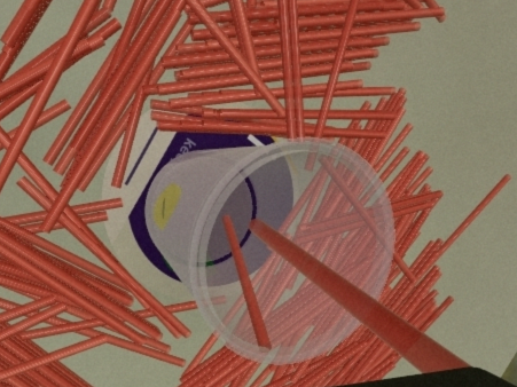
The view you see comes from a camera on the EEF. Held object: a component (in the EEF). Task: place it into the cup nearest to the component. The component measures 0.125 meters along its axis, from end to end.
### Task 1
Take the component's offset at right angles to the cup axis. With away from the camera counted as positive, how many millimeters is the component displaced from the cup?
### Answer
-28 mm
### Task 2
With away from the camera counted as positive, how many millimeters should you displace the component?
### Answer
28 mm
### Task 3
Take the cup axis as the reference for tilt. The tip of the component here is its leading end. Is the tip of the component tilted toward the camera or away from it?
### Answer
away
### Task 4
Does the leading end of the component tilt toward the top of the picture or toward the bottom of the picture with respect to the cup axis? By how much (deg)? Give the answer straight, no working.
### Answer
up, 5 deg
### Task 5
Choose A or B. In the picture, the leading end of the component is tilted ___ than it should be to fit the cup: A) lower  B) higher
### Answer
B
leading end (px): (255, 225)
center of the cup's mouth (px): (305, 259)
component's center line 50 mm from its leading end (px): (311, 267)
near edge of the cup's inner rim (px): (216, 219)
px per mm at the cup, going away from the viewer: 2.1
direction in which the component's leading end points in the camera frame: [-0.30, -0.32, 0.90]
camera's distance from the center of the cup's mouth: 18.0 cm
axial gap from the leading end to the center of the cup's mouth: 0.003 m
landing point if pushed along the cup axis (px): (253, 224)
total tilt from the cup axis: 8 deg
